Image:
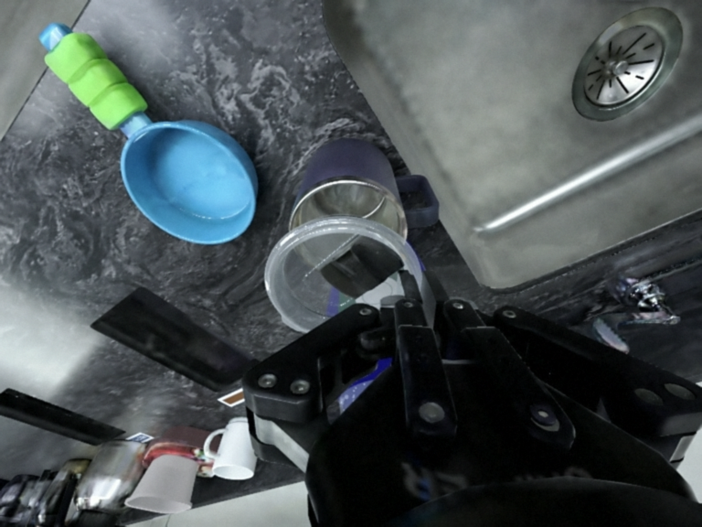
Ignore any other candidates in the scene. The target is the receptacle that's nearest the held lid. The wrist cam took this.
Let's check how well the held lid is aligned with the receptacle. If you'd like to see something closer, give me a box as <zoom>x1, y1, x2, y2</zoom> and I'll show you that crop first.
<zoom>220, 100, 470, 350</zoom>
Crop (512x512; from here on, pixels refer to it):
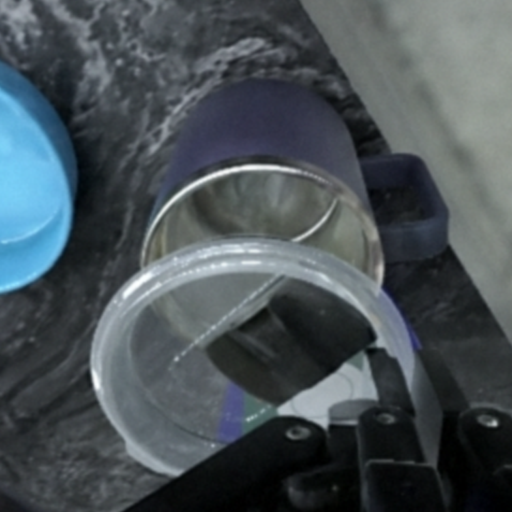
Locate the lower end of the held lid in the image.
(254, 350)
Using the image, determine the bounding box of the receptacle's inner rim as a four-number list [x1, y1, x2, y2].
[150, 174, 375, 363]
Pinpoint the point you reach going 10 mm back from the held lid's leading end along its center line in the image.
(253, 372)
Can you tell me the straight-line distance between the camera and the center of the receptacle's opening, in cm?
23.0 cm
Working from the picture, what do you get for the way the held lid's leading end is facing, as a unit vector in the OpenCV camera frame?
[0.01, -0.60, 0.80]
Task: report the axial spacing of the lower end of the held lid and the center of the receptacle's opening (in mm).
52
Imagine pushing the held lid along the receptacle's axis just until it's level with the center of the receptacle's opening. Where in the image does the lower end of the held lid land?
(257, 258)
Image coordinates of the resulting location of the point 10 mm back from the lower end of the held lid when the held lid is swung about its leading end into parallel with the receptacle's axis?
(253, 373)
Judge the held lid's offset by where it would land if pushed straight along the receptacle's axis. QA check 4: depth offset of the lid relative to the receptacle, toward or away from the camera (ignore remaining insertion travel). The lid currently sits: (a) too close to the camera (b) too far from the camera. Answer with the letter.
a
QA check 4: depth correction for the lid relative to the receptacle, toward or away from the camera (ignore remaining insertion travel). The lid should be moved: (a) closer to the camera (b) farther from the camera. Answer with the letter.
b
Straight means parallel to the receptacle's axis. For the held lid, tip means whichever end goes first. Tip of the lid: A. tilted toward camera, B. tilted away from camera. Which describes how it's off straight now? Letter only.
B
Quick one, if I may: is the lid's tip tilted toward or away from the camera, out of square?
Away
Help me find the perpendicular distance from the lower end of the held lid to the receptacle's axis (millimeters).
9
